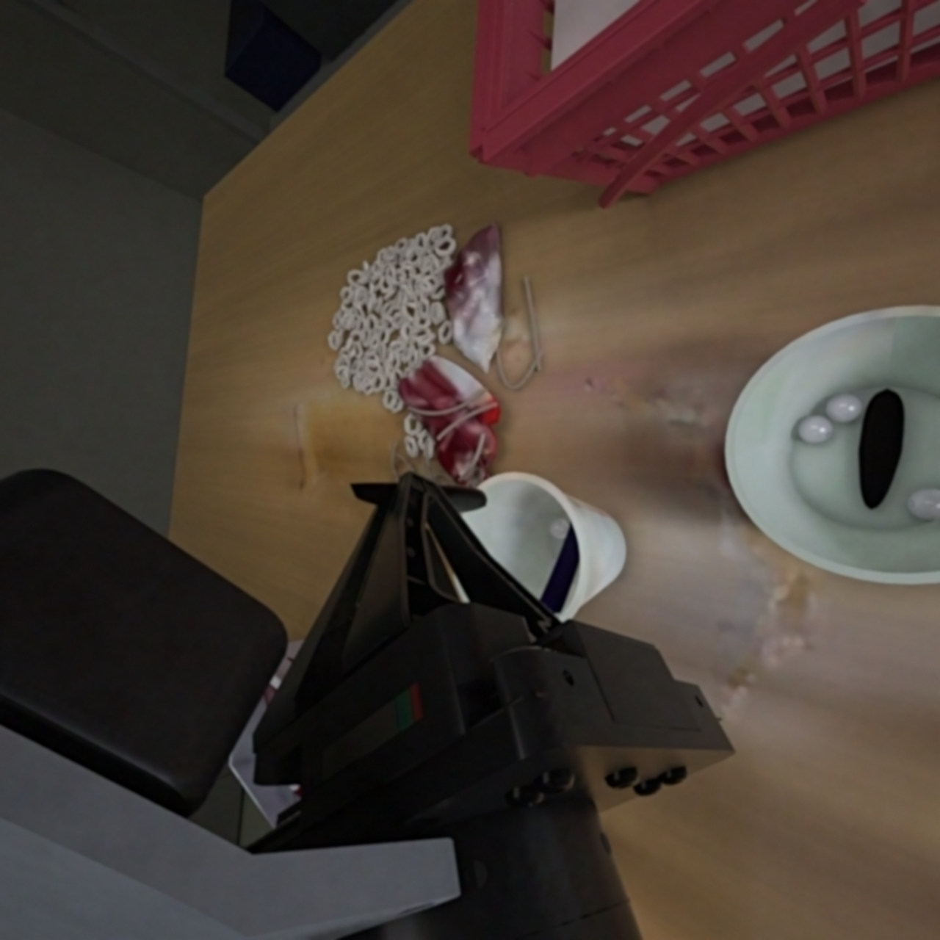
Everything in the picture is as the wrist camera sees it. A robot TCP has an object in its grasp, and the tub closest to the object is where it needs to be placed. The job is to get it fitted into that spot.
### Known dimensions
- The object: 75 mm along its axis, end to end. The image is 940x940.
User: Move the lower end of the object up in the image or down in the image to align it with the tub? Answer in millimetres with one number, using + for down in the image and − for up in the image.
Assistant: +24.1
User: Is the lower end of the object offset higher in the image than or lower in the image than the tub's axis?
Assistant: Higher
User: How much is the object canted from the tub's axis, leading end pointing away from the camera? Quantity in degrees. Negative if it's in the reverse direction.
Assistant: +6
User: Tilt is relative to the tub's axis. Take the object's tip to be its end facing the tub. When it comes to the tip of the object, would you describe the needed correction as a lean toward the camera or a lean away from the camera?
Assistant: Toward
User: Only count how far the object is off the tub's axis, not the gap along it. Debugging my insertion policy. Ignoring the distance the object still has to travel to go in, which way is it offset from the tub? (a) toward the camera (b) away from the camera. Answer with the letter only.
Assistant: b
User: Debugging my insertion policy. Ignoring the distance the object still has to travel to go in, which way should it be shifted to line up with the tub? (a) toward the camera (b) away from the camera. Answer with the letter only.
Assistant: a
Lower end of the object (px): [482, 501]
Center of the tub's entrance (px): [511, 555]
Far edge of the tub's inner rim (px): [455, 554]
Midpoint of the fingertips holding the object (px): [404, 496]
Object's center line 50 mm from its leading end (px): [405, 496]
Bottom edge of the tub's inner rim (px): [514, 634]
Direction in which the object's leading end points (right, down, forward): [0.58, 0.09, 0.81]
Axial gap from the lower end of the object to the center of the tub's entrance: 9.8 mm
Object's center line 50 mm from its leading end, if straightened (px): [396, 498]
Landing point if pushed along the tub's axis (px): [496, 502]
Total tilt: 6°
